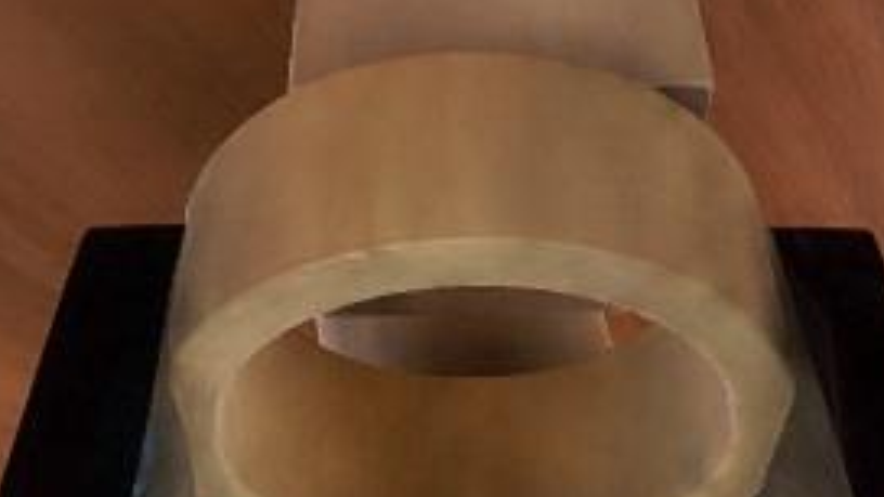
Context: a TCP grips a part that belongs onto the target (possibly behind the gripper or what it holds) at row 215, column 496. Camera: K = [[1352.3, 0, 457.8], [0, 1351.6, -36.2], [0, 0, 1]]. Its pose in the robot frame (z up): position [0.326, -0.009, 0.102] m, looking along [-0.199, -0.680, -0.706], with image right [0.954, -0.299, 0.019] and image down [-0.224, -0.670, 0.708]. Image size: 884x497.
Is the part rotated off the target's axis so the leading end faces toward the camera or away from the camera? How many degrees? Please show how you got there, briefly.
If it were straight, the part would be seen about 57° from end-on
It's seen about 53° from end-on
Its rear end leans 57 - 53 = 4° toward the camera, so its leading end points away from the camera
Final answer: away, 4 degrees

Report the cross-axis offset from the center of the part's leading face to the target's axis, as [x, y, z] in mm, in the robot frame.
[1.8, -0.4, 0.0]

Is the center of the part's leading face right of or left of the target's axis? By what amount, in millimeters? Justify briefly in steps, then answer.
Leading end at (471, 246), target at (496, 215)
Gap along the axis ≈ 2.5 mm
Pushed straight on, it lands at (470, 217)
Its miss has a component of 26.1 px left
Scale that way ≈ 13.76 px/mm
Offset = 26.1 / 13.76 = 1.9 mm
Final answer: left, 1.9 mm

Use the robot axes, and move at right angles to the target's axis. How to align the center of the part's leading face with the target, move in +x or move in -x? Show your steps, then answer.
Move right ≈ 1.9 mm, along [0.96, -0.27, 0.00]
Move away from the camera ≈ -0.1 mm, along [-0.27, -0.96, 0.00]
x: 1.9 × 0.96 + -0.1 × -0.27 = 1.9 mm
Final answer: +x
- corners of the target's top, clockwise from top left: (281, 93), (717, 85), (670, 315), (316, 321)
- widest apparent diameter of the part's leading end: 572 px
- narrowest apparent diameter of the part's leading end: 356 px
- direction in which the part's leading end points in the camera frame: [-0.01, -0.66, 0.76]
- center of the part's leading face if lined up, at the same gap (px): (498, 245)
